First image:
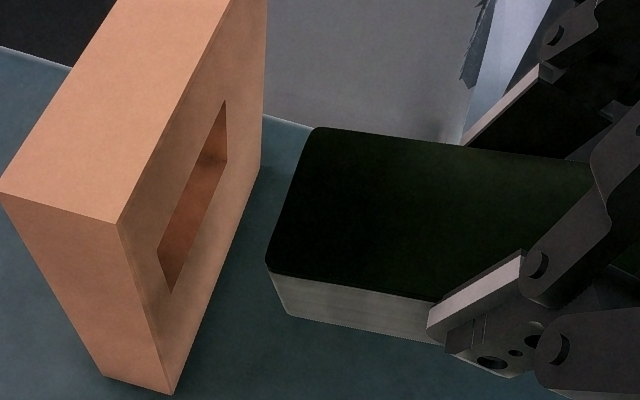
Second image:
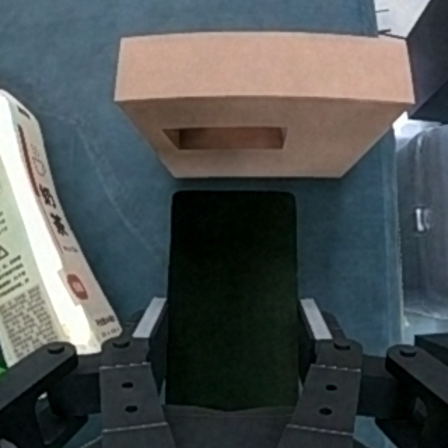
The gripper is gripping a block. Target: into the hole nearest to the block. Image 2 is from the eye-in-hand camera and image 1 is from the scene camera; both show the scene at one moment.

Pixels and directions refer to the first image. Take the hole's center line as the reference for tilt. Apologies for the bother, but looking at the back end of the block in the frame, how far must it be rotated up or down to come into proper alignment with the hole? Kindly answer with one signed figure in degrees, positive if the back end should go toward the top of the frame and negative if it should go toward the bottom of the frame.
-6°
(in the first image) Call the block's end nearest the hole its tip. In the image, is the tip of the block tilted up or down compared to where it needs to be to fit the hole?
down
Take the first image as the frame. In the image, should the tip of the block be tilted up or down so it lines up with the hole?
up
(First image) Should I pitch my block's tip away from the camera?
No.
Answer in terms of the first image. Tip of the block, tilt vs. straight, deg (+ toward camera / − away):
-10°
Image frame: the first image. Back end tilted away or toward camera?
toward
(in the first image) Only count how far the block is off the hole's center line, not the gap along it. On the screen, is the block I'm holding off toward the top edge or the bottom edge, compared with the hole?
top
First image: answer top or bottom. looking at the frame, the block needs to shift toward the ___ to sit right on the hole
bottom
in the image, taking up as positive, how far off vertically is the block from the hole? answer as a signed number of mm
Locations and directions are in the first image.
+1.6 mm
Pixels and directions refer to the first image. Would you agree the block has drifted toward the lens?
No
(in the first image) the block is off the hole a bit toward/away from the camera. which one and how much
away, 3.3 mm
